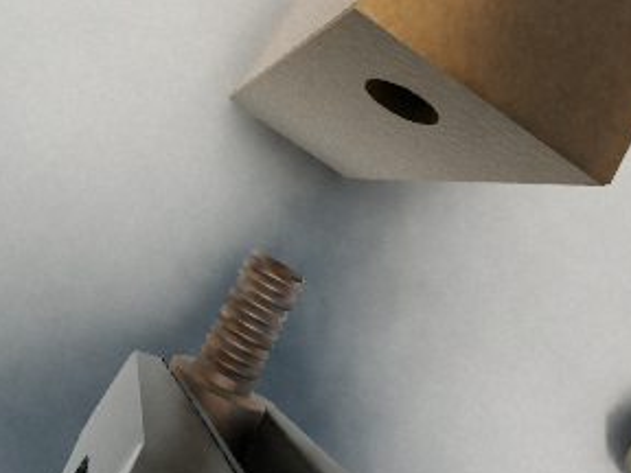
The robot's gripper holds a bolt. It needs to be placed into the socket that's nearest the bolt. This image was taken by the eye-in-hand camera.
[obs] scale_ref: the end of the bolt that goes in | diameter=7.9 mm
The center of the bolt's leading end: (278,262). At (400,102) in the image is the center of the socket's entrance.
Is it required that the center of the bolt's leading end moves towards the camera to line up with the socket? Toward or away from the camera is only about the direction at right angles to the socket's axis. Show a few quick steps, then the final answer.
Leading end at (278,262), socket at (400,102)
Gap along the axis ≈ 25.4 mm
Pushed straight in, it lands at (376,98)
Its miss has a component of 8.5 px away from the camera
Scale that way ≈ 2.57 px/mm
Offset = 8.5 / 2.57 = 3.3 mm
=> Yes
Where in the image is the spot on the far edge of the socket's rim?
(393,113)
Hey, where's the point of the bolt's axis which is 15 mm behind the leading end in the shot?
(223,372)
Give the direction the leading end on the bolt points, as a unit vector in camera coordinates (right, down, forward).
[0.46, -0.87, 0.17]
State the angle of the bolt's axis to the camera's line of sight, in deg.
89
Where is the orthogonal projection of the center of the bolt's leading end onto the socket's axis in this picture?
(299,275)
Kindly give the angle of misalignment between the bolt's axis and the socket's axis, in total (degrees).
5
